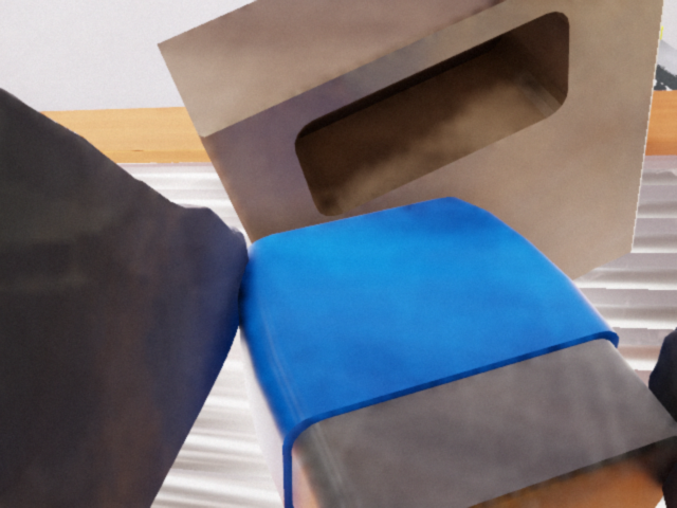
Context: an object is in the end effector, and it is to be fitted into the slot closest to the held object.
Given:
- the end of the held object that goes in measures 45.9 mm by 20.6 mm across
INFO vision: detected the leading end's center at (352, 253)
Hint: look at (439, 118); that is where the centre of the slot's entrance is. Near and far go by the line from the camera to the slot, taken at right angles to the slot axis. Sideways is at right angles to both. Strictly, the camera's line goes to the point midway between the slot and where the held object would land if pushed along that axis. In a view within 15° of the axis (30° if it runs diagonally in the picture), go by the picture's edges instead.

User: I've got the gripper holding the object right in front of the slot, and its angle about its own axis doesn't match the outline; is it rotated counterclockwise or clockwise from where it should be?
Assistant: It's rotated 17° clockwise from where it should be.
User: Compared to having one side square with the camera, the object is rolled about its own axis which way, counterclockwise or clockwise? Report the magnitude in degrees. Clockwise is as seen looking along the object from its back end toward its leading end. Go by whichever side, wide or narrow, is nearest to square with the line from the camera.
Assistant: 25° clockwise
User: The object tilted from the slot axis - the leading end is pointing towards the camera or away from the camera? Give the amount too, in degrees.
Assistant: 6° away
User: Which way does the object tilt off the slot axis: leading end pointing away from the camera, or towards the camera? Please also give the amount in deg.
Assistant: 6° away
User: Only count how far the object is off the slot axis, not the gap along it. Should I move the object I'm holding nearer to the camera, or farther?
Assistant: I should move it nearer.
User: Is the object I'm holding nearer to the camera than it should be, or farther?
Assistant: It's farther than it should be.
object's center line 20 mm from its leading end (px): (405, 341)
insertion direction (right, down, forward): [-0.38, -0.69, 0.62]
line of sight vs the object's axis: 46°
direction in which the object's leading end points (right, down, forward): [-0.36, -0.62, 0.70]
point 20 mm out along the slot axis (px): (503, 199)
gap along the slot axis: 0.010 m
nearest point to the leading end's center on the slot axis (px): (469, 157)
